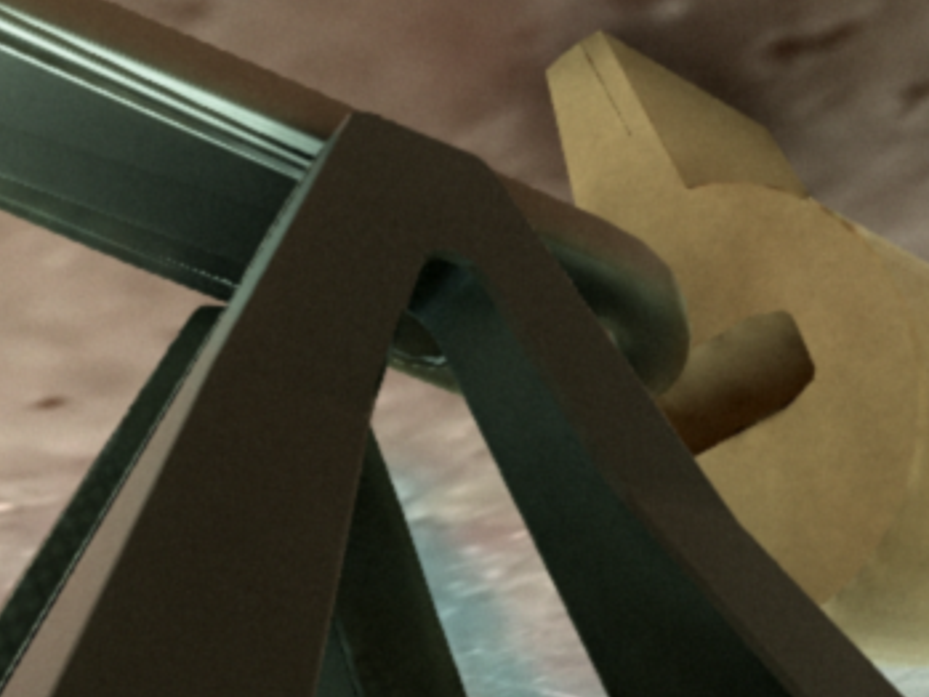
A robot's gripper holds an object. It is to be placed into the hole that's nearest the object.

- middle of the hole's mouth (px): [700, 398]
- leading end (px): [667, 368]
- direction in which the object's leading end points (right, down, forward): [0.85, 0.41, 0.33]
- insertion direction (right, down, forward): [0.69, 0.34, 0.64]
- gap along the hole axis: 10.4 mm
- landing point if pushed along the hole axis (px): [725, 388]
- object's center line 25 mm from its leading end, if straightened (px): [500, 311]
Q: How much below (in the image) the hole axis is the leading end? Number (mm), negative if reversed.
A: -1.8
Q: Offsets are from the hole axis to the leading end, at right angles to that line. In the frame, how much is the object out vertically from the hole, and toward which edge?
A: 1.8 mm, toward the top edge
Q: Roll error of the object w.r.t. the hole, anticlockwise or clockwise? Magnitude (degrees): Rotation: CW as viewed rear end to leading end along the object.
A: anticlockwise, 1°
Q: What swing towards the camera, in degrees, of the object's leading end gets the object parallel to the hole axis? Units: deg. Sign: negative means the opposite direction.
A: -20
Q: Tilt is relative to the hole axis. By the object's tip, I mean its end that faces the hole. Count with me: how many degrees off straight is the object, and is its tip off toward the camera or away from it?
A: 20 degrees, toward the camera.
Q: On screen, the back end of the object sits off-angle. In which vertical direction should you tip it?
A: Down
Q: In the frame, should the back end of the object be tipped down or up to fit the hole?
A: down
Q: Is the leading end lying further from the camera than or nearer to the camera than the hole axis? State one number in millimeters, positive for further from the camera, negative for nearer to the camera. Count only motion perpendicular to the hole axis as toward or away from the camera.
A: -2.5
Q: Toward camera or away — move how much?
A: 2.5 mm away from the camera.
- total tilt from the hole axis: 20°
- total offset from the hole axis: 3.0 mm
